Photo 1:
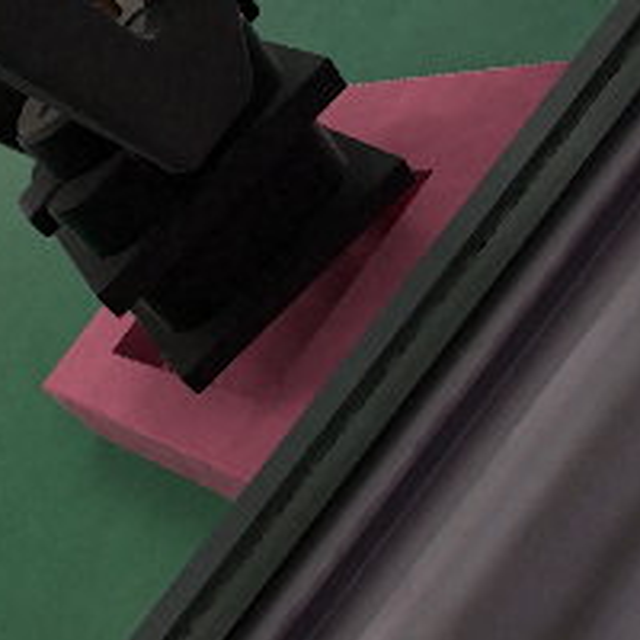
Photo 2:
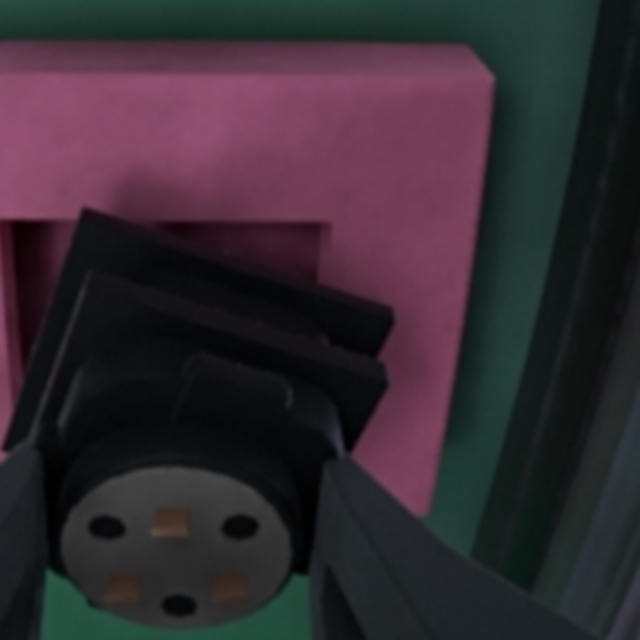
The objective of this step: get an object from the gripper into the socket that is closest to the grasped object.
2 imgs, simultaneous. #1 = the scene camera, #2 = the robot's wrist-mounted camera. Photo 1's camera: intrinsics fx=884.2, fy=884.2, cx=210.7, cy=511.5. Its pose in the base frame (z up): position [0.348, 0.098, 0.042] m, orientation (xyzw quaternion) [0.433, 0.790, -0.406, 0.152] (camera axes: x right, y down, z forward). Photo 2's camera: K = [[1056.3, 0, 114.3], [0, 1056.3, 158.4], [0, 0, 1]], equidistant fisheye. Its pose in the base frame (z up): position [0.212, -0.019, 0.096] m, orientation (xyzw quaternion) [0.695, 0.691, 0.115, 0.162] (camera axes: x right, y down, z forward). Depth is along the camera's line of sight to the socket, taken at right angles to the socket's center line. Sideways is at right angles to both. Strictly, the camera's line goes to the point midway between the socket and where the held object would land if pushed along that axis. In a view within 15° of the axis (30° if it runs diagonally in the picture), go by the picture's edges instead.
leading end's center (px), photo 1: (247, 245)
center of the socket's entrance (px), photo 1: (255, 271)
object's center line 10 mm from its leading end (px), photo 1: (207, 198)
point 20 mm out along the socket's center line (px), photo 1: (179, 179)
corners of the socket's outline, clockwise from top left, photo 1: (247, 170), (434, 169), (265, 404), (110, 352)
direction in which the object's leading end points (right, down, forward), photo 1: [0.62, 0.51, 0.59]
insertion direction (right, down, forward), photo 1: [0.59, 0.51, 0.62]
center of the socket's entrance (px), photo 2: (163, 353)
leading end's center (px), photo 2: (190, 377)
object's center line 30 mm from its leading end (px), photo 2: (178, 522)
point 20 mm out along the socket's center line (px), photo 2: (160, 437)
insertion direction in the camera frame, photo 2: [0.06, -0.39, 0.92]
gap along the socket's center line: 6 mm
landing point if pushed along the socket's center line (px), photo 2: (190, 352)
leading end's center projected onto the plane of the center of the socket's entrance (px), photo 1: (270, 272)

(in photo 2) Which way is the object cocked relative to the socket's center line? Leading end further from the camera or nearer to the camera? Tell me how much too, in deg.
nearer, 1 deg

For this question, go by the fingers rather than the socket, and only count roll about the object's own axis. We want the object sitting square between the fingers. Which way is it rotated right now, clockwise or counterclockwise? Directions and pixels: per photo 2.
Right now it's rotated clockwise, by 18°.

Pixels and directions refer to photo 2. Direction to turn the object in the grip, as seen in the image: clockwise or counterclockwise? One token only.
counterclockwise

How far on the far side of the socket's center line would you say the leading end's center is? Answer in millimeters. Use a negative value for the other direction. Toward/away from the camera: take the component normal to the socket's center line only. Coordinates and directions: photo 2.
0

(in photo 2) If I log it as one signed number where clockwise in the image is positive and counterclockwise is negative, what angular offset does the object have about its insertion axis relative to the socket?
19°

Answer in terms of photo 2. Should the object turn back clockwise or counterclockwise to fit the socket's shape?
counterclockwise

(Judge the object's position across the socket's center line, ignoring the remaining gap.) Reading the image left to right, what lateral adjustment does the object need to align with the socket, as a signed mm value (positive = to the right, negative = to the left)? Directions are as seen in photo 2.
-4 mm

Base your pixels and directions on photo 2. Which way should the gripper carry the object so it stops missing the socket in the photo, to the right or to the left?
It should carry it to the left.

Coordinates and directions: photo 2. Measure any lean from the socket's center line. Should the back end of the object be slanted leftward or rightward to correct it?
It should be slanted rightward.

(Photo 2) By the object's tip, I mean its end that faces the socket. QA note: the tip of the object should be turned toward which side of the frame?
Left
